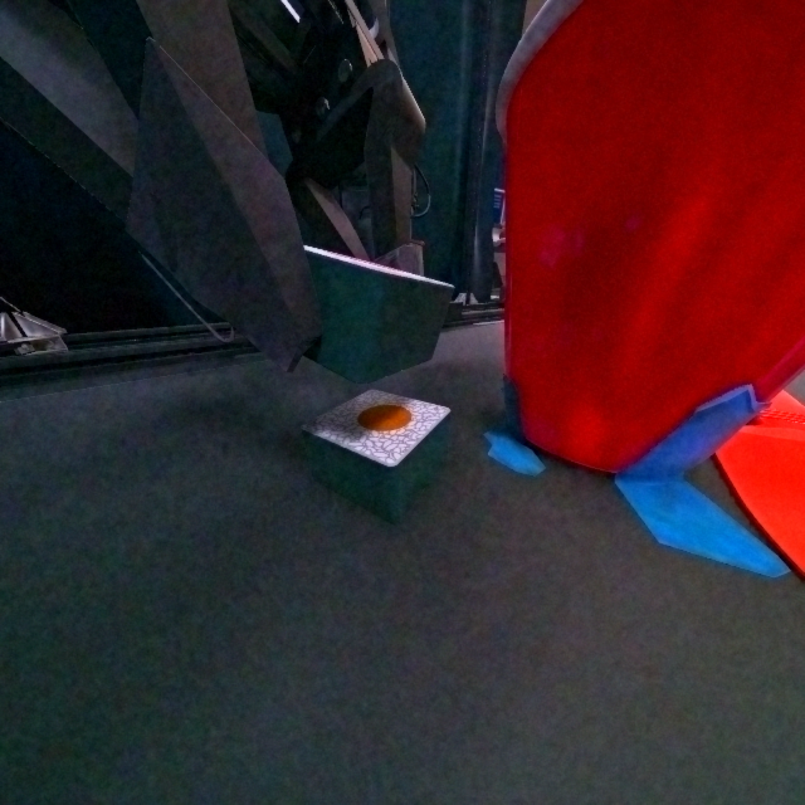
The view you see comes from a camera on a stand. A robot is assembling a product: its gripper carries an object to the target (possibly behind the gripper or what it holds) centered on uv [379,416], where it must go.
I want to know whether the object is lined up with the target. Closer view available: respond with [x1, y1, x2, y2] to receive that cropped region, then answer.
[170, 190, 580, 600]
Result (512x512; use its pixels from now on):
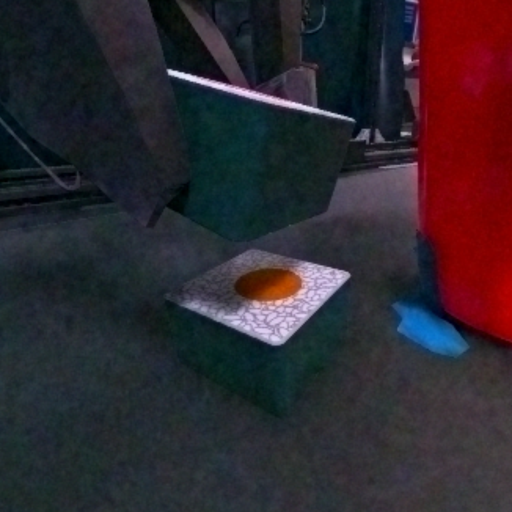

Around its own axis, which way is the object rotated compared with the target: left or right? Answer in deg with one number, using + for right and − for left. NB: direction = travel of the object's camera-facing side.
3

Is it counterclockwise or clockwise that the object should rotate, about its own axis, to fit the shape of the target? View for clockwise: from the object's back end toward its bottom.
Clockwise

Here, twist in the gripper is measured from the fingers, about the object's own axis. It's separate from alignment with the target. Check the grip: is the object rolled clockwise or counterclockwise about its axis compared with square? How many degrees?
Clockwise, 1°

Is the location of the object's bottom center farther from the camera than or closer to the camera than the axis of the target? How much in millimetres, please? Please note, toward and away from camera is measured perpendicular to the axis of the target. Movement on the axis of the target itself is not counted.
Closer, 0.8 mm

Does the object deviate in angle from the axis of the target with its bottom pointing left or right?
Left

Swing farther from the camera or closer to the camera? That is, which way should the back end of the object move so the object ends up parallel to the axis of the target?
Farther

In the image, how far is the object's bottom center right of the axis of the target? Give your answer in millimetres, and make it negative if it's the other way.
-6.3
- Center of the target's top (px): [261, 282]
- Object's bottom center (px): [227, 194]
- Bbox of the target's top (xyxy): [158, 247, 354, 346]
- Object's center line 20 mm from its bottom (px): [242, 96]
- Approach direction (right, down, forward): [0.03, 0.90, 0.43]
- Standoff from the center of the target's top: 23.9 mm
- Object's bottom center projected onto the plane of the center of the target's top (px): [238, 286]
